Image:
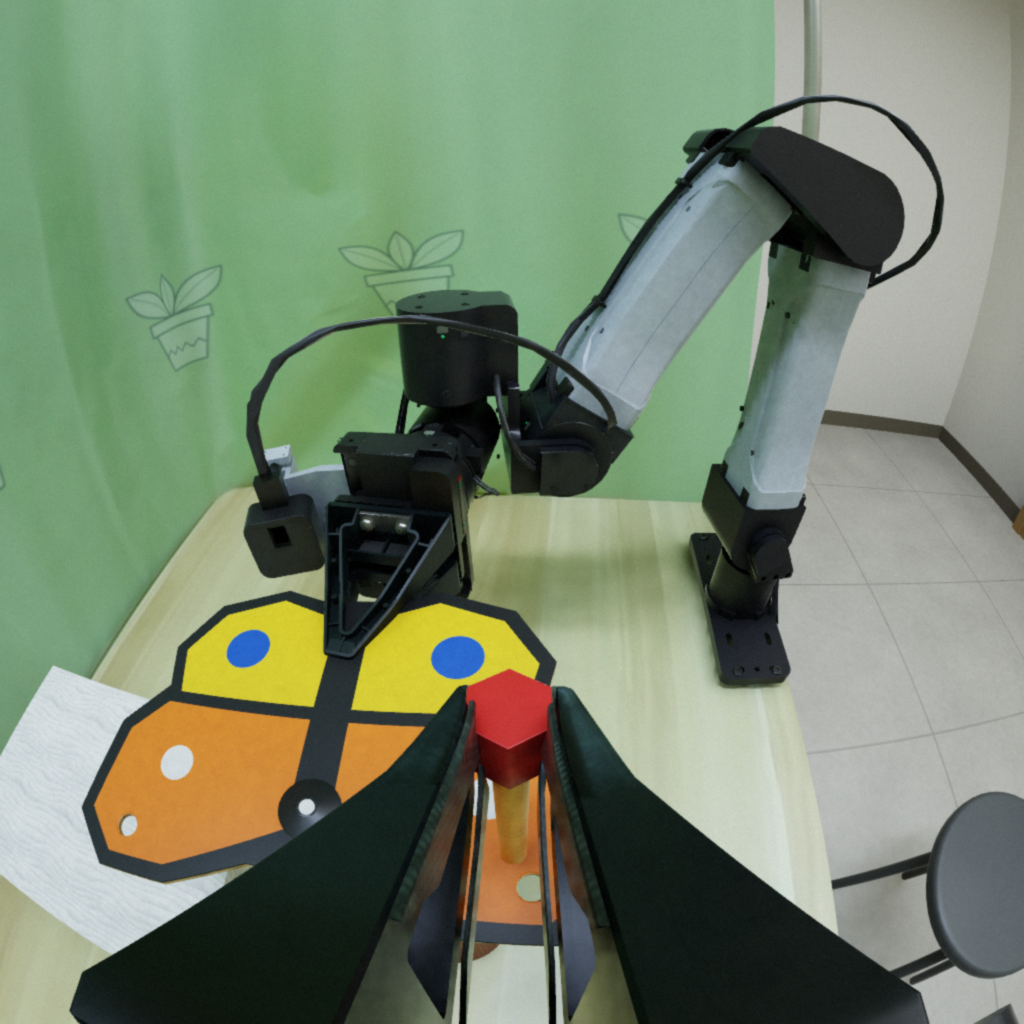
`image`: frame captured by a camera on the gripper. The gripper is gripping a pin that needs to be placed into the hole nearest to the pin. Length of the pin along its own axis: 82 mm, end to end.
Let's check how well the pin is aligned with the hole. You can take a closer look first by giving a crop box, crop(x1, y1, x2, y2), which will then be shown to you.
crop(450, 800, 600, 950)
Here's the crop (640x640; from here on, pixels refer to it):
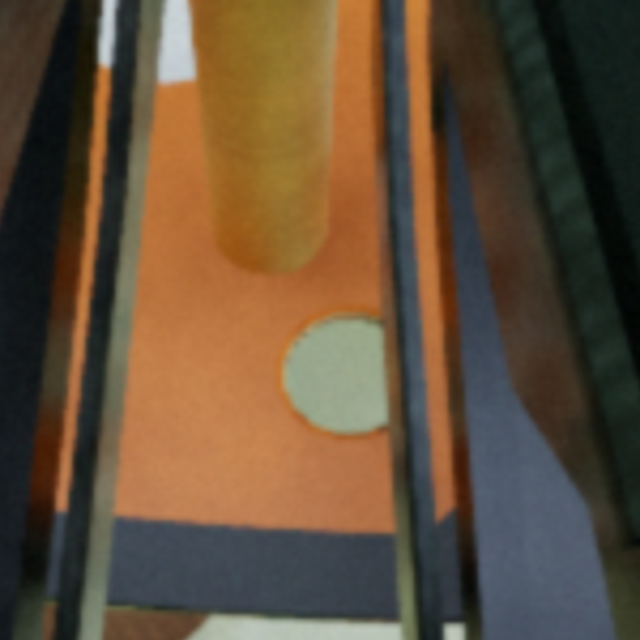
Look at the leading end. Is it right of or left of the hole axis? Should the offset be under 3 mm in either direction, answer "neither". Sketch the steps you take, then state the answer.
Leading end at [269, 229], hole at [350, 372]
Gap along the axis ≈ 10.9 mm
Pushed straight in, it lands at [272, 263]
Its miss has a component of 76.3 px left
Scale that way ≈ 13.76 px/mm
Offset = 76.3 / 13.76 = 5.5 mm
Answer: Left
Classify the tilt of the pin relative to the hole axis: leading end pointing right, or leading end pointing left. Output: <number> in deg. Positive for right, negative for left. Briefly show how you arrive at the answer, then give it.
Leading end at [269, 229]
30 mm back along its center line: [264, 79]
If it were straight, that would be at [258, 110]
The difference has a component of 6.7 px right
At about 17.23 px/mm, that's 6.7 / 17.23 = 0.4 mm
Its upper end leans asin(0.4 / 30) = 1° that way, so its leading end points left
Answer: -1
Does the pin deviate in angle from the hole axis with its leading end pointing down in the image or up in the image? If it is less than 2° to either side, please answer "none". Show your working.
Leading end at [269, 229]
30 mm back along its center line: [264, 79]
If it were straight, that would be at [258, 110]
The difference has a component of 31.2 px up in the image
At about 15.45 px/mm, that's 31.2 / 15.45 = 2.0 mm
Its upper end leans asin(2.0 / 30) = 4° that way, so its leading end points down in the image
Answer: Down
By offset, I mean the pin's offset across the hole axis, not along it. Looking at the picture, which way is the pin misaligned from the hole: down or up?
Up
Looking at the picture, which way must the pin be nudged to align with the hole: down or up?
Down
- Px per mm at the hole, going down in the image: 12.5
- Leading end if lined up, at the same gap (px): [351, 345]
